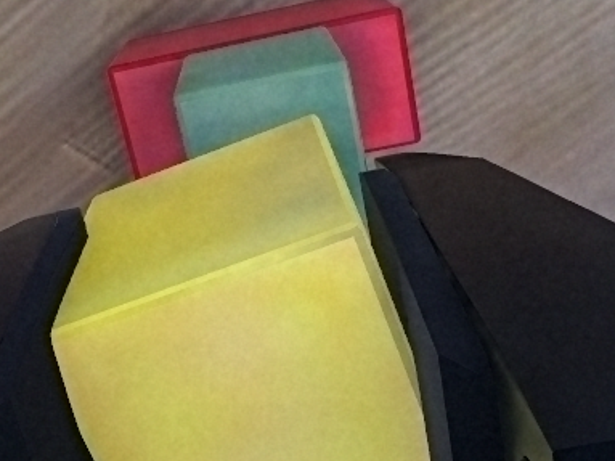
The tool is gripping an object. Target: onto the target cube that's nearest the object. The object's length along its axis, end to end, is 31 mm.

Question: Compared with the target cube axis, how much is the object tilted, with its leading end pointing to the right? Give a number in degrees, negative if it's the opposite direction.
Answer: -1

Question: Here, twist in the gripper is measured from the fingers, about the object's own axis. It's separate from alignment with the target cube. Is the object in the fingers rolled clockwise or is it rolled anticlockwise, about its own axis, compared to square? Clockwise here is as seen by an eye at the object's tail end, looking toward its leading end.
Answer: anticlockwise

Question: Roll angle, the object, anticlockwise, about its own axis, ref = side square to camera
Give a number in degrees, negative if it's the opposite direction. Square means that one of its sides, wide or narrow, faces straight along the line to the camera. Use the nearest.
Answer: +18

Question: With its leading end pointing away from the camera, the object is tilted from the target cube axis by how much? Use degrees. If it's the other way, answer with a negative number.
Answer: 0

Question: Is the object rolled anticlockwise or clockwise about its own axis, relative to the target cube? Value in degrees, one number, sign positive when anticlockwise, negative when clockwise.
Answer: +9

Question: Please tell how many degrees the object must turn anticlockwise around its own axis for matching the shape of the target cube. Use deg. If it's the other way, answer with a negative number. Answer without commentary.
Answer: -9
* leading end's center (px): (245, 256)
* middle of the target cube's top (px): (276, 160)
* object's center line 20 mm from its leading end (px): (251, 352)
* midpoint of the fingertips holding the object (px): (245, 285)
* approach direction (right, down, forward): [0.03, -0.28, 0.96]
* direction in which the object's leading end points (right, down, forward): [0.01, -0.28, 0.96]
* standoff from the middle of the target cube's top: 33 mm
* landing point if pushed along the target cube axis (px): (243, 160)
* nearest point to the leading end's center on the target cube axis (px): (289, 255)
